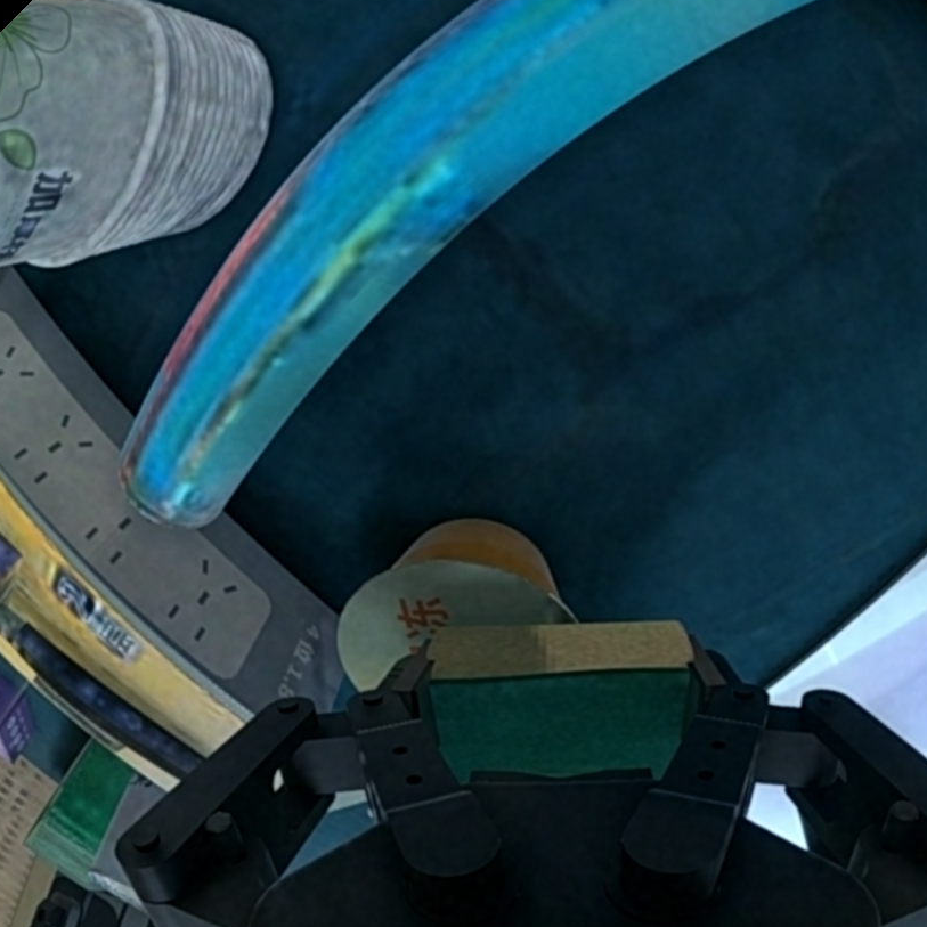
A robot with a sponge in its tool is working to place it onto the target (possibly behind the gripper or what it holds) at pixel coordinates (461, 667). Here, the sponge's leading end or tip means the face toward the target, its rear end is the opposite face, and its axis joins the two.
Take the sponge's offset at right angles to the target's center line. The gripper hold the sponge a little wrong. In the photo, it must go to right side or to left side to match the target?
Left side
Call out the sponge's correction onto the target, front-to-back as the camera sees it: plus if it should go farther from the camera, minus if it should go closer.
-30.0 mm
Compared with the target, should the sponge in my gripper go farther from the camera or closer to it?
It should go closer to the camera.
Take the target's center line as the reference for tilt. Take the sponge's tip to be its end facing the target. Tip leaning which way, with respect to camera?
Away from the camera.
